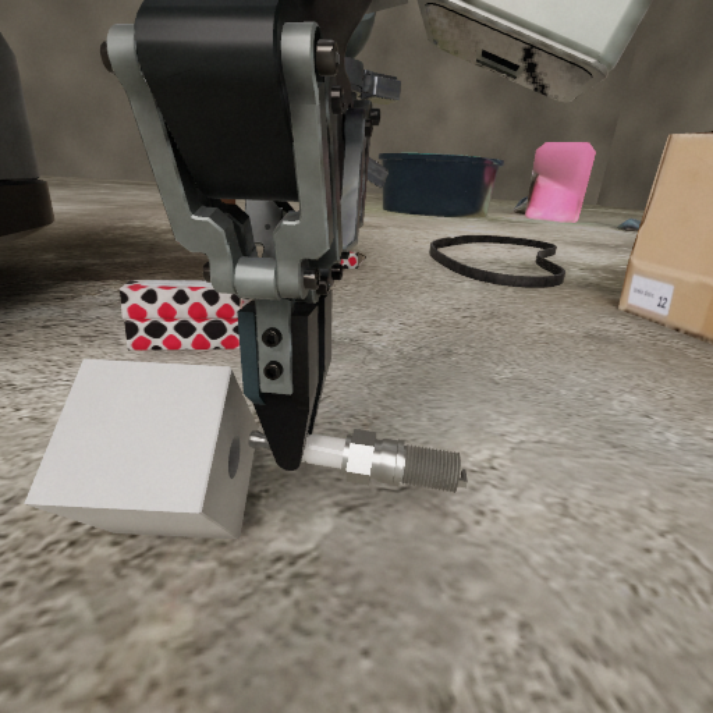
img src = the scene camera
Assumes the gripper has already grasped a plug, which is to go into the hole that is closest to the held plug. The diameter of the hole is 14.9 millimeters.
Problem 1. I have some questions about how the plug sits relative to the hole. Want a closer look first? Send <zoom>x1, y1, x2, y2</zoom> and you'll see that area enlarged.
<zoom>190, 290, 390, 490</zoom>
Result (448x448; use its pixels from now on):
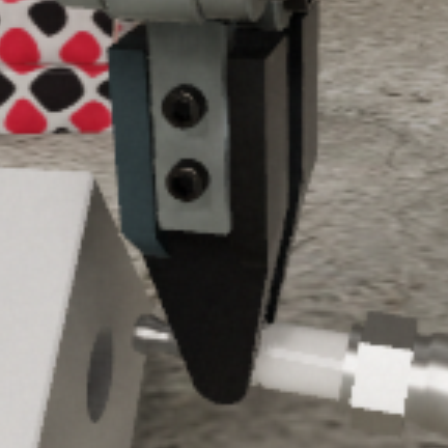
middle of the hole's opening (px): (100, 373)
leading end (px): (138, 333)
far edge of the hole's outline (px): (112, 372)
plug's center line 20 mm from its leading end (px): (260, 353)
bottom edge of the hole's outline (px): (95, 423)
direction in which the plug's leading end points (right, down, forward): [-0.99, -0.14, 0.09]
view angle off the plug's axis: 73°
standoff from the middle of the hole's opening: 4.4 mm
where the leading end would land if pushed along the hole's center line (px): (110, 331)
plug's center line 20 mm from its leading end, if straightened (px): (263, 339)

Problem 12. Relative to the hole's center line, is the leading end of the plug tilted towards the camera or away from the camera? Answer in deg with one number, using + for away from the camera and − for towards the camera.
+4

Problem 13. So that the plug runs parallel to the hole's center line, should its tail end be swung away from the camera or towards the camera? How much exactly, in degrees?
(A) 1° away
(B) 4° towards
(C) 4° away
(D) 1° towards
C

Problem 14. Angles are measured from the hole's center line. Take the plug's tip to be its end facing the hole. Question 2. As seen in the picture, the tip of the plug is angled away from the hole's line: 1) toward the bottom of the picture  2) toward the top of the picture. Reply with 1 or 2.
2
